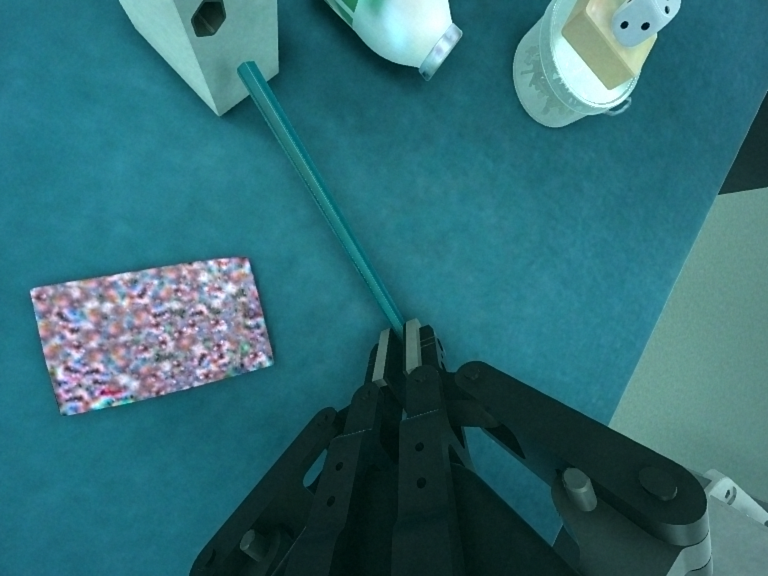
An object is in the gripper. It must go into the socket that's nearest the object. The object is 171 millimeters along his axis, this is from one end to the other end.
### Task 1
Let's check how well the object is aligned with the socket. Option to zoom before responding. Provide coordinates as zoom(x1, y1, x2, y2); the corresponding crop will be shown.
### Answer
zoom(150, 0, 380, 230)
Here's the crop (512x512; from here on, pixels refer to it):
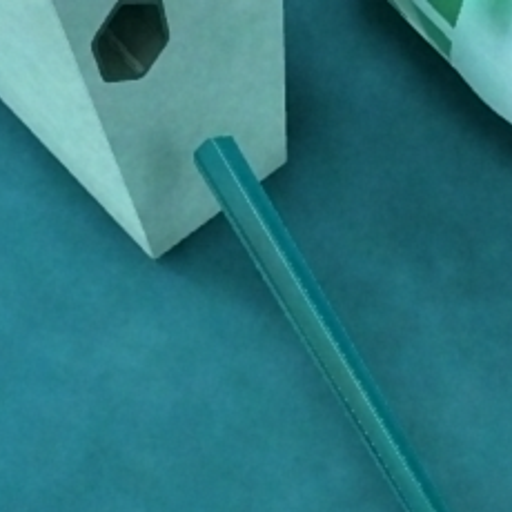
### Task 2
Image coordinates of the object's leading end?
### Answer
(211, 146)
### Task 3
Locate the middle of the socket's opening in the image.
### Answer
(132, 41)
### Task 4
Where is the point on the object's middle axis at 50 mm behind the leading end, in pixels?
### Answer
(388, 445)
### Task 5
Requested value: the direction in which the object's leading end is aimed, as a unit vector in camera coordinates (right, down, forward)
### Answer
[-0.46, -0.80, -0.38]
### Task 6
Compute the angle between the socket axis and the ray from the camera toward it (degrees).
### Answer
58.1 degrees
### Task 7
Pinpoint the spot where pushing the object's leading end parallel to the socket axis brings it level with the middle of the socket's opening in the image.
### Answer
(158, 86)
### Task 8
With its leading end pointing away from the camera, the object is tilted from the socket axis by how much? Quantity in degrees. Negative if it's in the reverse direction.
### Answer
-6.2
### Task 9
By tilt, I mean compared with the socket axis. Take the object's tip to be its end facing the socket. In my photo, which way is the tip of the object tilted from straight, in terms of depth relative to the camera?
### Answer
Toward the camera
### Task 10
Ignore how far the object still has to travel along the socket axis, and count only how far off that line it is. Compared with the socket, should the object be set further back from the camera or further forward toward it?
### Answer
Further forward
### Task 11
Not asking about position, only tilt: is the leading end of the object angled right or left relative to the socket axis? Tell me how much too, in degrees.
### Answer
Right, 13.1 degrees
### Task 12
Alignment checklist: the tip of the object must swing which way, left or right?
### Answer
left
